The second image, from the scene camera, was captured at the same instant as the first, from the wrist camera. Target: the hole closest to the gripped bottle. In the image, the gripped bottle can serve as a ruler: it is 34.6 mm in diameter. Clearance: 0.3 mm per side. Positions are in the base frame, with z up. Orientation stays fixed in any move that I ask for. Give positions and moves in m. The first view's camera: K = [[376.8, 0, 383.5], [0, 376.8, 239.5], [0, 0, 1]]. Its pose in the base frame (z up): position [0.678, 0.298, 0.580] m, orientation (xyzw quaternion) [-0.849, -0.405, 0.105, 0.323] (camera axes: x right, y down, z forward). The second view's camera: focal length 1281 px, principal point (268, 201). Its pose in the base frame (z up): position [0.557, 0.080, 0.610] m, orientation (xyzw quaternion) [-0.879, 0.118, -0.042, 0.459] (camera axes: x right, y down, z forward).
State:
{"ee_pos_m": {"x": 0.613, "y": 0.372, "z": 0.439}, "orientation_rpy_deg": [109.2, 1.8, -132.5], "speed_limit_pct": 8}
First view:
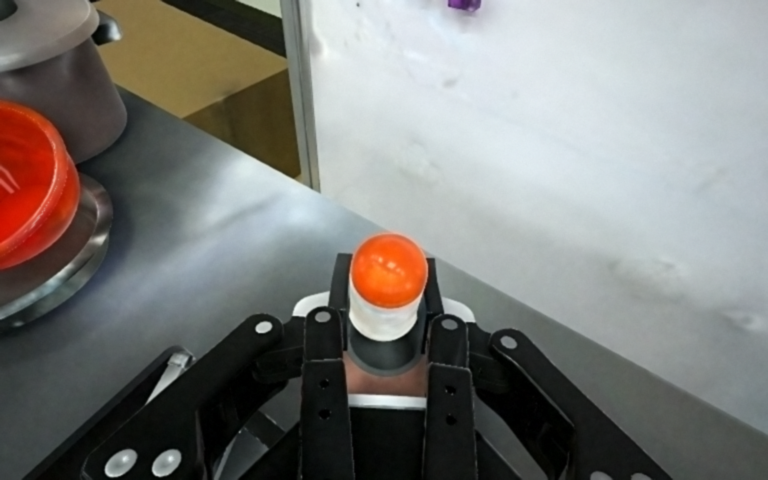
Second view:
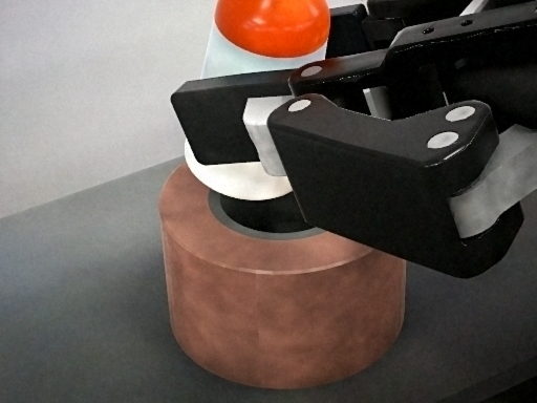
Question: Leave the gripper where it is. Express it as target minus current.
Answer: {"x": 0.000, "y": 0.000, "z": 0.000}

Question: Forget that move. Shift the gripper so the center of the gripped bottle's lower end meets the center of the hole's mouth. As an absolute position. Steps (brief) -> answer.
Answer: Now at {"x": 0.613, "y": 0.372, "z": 0.439}
Move by {"x": 0.009, "y": -0.005, "z": -0.010}
x: 0.613 + 0.009 = 0.622
y: 0.372 - 0.005 = 0.367
z: 0.439 - 0.010 = 0.429
Final answer: {"x": 0.622, "y": 0.367, "z": 0.429}
